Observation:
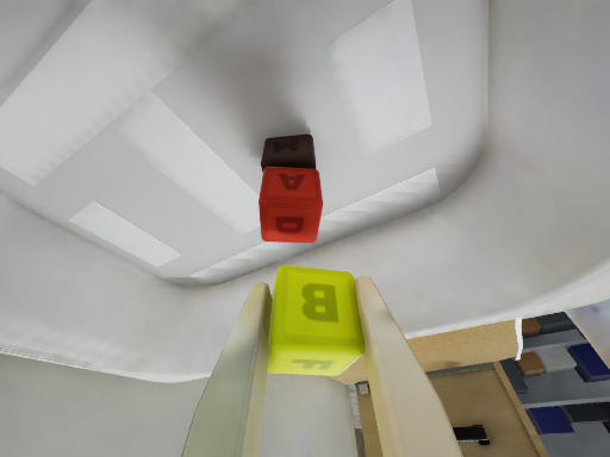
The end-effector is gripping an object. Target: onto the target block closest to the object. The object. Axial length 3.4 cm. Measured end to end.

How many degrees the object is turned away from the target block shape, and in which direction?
6° clockwise

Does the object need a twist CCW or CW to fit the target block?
It needs a 6° twist CCW.

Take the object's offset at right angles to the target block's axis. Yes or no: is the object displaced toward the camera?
No

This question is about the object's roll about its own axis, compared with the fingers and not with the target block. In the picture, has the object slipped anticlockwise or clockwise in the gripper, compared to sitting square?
clockwise

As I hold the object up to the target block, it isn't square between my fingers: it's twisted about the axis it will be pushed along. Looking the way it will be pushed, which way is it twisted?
Clockwise

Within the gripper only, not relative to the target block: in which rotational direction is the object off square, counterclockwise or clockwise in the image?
Clockwise

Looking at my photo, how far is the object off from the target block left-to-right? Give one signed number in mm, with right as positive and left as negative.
+9.5 mm
